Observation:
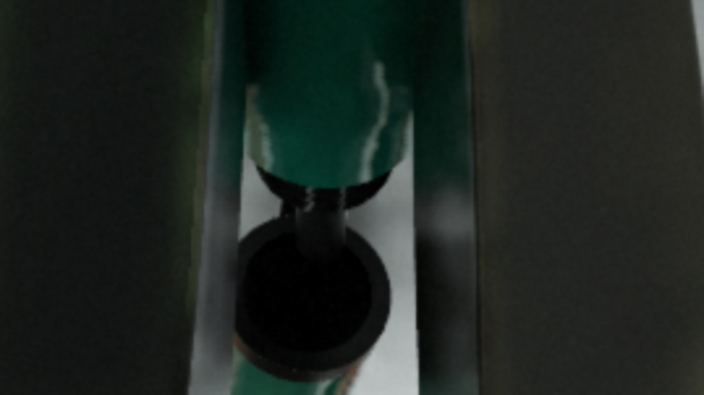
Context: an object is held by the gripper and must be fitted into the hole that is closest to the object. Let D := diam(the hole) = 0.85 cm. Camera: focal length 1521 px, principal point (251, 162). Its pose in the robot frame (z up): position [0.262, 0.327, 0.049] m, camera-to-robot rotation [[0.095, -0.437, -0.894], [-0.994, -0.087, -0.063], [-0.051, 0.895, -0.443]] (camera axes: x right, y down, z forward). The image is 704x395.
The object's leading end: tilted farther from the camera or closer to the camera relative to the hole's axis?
farther

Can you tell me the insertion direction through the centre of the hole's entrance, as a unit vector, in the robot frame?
[-1.00, 0.00, 0.04]

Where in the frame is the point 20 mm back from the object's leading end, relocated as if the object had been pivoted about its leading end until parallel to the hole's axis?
(370, 86)

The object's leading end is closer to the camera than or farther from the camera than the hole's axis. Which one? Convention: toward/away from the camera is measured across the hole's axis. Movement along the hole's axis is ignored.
farther

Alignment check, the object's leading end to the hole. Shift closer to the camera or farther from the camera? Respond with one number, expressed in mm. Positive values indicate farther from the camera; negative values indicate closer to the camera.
-3.4

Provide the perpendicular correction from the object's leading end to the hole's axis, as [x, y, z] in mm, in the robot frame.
[0.1, 0.7, 3.3]

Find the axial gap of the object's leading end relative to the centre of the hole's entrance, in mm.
0.8

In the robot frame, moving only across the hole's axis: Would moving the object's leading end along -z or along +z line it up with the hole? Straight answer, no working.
+z

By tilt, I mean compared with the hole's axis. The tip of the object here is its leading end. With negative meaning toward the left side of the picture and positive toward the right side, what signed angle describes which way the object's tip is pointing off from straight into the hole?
+5°

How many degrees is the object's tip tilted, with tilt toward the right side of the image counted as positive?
5°

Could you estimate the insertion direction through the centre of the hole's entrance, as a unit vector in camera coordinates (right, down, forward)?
[-0.10, 0.47, 0.88]

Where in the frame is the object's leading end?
(320, 240)

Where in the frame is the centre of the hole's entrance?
(307, 290)

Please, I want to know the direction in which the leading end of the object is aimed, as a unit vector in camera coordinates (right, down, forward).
[0.03, 0.39, 0.92]

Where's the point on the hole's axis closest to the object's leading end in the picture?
(308, 285)

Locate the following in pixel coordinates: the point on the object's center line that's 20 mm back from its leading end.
(325, 113)

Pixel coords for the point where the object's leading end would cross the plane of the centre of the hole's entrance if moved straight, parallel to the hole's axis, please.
(318, 245)
